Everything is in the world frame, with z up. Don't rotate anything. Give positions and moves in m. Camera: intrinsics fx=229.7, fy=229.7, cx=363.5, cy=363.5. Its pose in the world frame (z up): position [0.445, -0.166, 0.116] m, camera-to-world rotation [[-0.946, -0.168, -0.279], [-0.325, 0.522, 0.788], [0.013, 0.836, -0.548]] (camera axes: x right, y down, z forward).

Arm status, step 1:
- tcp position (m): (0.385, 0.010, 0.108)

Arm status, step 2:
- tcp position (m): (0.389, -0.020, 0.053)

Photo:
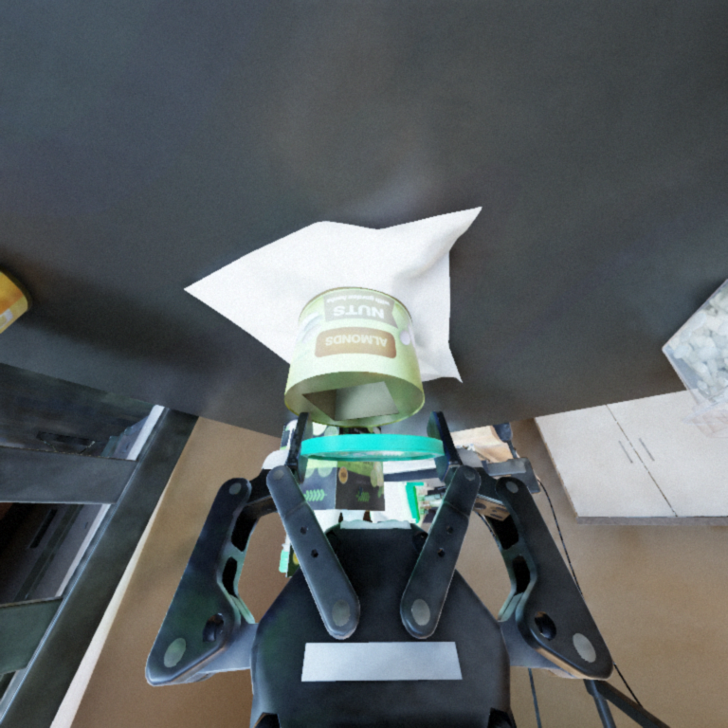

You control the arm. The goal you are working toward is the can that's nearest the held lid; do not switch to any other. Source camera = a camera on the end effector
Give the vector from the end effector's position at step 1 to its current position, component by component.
(0.004, -0.030, -0.055)
